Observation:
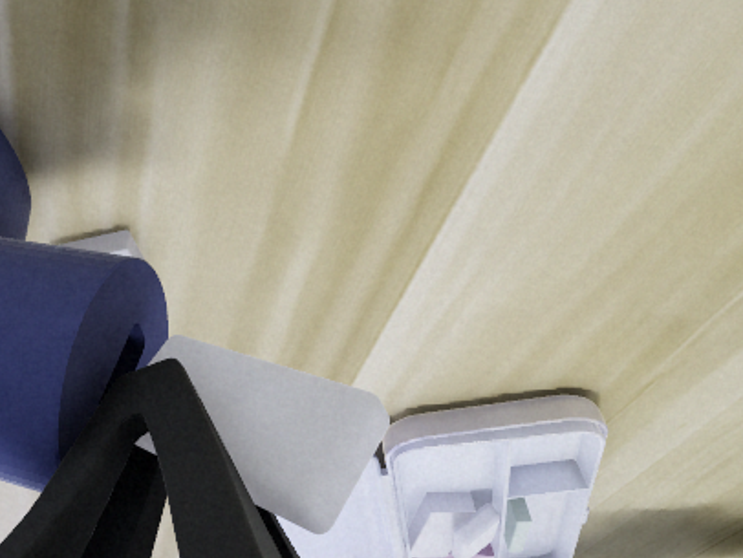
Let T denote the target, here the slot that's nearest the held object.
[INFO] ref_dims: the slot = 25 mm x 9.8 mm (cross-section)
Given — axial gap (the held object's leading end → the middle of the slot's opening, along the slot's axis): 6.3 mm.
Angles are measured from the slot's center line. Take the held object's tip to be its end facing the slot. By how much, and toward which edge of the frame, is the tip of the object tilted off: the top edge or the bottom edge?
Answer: 6° toward the top edge

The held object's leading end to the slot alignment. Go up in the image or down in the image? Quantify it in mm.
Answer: 0 mm

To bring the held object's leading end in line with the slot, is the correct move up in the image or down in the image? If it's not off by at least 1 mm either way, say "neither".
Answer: neither

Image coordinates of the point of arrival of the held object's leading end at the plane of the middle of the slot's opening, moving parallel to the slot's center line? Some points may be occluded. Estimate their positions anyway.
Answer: (120, 377)

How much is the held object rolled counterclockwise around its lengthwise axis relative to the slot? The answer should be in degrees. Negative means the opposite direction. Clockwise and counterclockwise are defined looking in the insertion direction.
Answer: -2

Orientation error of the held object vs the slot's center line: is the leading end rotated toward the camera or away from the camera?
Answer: away

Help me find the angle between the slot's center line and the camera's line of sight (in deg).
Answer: 66 deg

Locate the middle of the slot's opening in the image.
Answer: (121, 378)
